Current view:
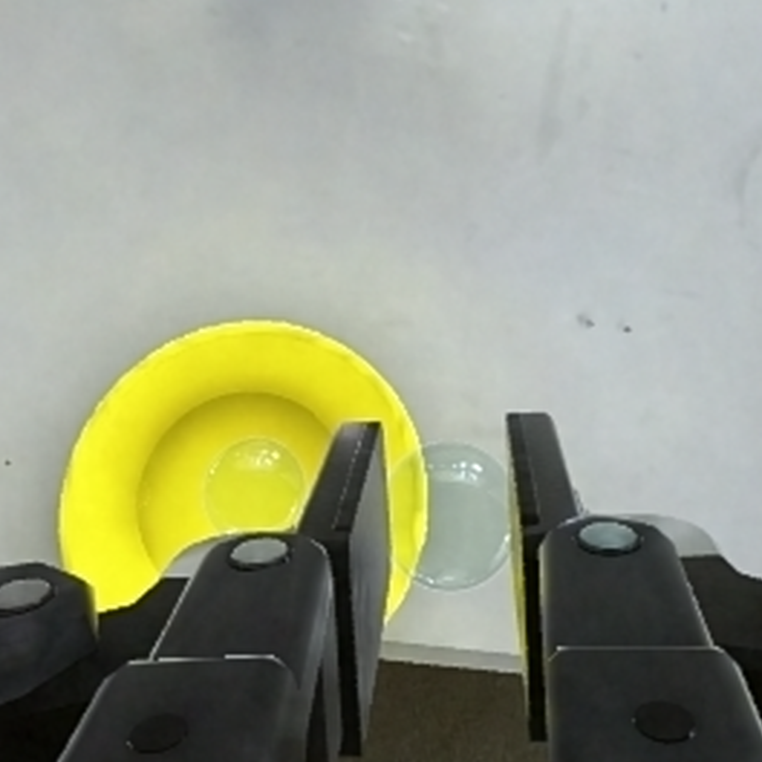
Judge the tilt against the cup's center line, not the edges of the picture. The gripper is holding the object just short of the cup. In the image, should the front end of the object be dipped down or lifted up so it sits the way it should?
down
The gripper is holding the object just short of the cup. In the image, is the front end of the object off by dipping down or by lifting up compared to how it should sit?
up
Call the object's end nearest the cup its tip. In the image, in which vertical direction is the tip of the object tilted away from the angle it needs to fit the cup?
Up
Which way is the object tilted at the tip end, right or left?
Right
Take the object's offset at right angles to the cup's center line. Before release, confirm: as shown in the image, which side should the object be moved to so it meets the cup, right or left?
Left
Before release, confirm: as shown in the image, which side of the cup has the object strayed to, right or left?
Right
